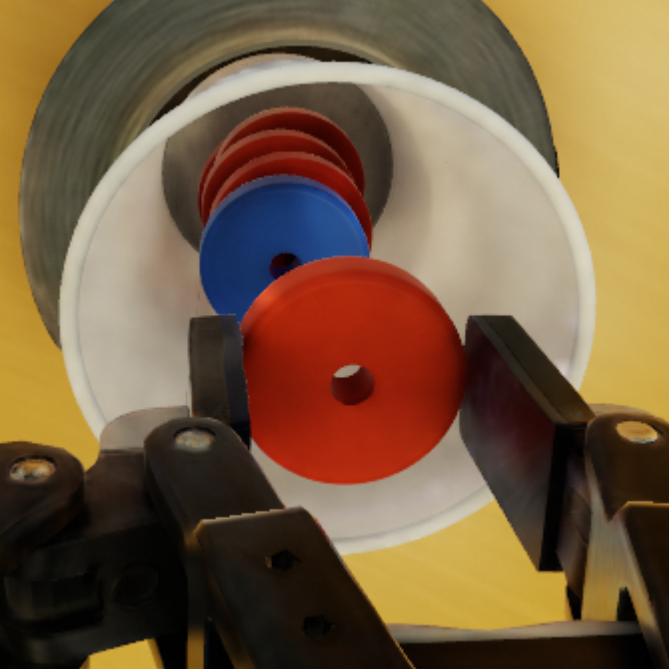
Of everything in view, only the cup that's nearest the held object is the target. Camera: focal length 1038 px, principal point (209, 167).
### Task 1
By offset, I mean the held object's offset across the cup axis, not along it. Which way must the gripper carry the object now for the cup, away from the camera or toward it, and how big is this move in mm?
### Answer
Toward the camera, 4.6 mm.
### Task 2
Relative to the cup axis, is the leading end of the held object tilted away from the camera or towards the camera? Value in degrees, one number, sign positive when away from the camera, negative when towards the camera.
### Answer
-1
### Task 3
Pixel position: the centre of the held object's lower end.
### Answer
(342, 357)
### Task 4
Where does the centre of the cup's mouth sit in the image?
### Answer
(329, 328)
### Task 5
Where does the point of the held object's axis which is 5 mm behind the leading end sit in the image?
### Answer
(347, 371)
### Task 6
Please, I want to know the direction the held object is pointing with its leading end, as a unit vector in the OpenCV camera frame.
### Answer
[-0.04, -0.26, 0.96]
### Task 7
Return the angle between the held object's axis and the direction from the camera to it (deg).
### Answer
27
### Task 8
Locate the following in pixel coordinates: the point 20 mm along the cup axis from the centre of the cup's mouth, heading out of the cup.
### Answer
(347, 383)
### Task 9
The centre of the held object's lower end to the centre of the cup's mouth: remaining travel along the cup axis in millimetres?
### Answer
2.5 mm
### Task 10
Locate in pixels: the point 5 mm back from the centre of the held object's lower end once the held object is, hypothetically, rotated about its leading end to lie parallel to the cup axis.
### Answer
(346, 371)
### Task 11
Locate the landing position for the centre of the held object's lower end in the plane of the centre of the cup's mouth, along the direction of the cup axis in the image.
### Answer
(339, 351)
